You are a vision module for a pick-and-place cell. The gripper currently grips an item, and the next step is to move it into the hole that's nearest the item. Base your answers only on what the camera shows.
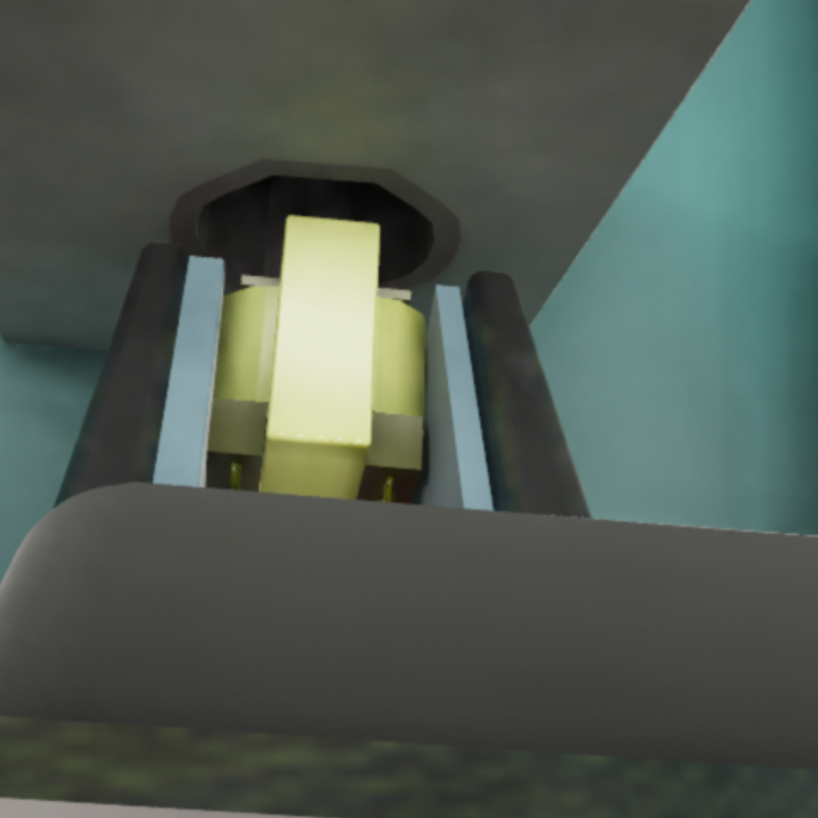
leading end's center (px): [321, 291]
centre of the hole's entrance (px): [313, 240]
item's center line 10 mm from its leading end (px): [314, 390]
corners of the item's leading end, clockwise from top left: [286, 212], [380, 221], [351, 358], [271, 351]
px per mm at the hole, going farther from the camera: 3.9
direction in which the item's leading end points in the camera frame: [0.05, -0.82, 0.57]
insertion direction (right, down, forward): [0.05, -0.91, 0.41]
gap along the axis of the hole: 6.1 mm
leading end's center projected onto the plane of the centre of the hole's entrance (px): [325, 230]
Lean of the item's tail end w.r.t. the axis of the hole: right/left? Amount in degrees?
1 degree left
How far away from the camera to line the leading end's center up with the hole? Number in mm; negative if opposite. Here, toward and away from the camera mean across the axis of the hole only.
+2.7
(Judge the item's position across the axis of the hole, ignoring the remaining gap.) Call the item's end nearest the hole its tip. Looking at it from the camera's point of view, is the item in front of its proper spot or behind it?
front
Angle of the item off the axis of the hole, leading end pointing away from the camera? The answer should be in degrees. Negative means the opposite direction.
+10
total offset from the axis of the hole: 2.9 mm
